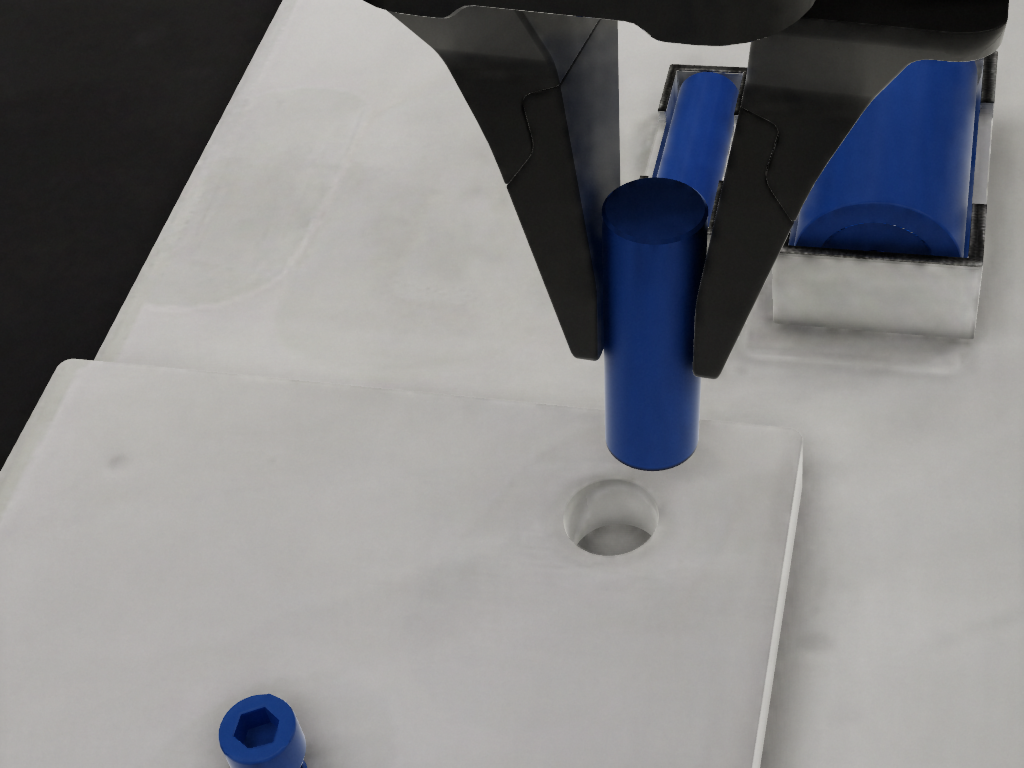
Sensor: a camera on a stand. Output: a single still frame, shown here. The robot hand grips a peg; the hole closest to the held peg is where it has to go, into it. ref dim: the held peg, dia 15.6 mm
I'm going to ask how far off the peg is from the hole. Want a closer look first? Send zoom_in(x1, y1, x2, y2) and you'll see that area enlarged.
zoom_in(320, 140, 860, 680)
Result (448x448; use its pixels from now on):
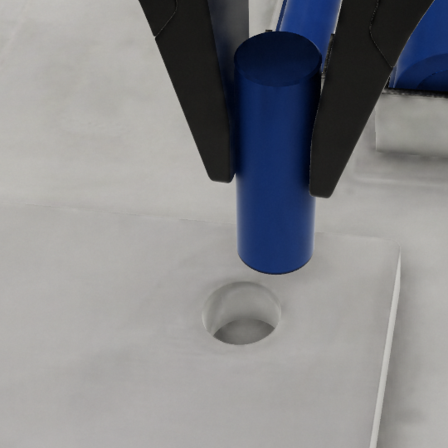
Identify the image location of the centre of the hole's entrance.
(241, 312)
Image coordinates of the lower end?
(275, 247)
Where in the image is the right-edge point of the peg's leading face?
(313, 245)
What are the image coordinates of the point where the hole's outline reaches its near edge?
(244, 344)
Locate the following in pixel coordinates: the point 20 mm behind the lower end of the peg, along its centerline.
(276, 175)
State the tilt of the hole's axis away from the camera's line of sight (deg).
37.3
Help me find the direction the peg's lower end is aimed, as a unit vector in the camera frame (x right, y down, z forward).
[0.05, 0.71, 0.70]
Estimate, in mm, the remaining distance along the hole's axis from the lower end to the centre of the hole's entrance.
21.2 mm
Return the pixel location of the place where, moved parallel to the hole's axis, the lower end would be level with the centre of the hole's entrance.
(281, 311)
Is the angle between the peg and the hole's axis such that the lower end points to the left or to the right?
left
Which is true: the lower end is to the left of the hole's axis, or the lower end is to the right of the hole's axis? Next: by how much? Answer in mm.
8.5 mm right
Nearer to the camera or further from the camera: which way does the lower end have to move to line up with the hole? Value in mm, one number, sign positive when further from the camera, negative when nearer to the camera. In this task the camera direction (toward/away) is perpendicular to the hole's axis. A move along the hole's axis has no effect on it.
0.9
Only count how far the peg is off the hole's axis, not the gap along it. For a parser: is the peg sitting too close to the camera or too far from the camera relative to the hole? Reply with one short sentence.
It is too close to the camera.
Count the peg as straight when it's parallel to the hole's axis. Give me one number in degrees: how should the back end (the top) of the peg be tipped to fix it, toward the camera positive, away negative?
+3.6°
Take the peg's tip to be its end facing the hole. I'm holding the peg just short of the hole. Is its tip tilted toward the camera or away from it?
Toward the camera.
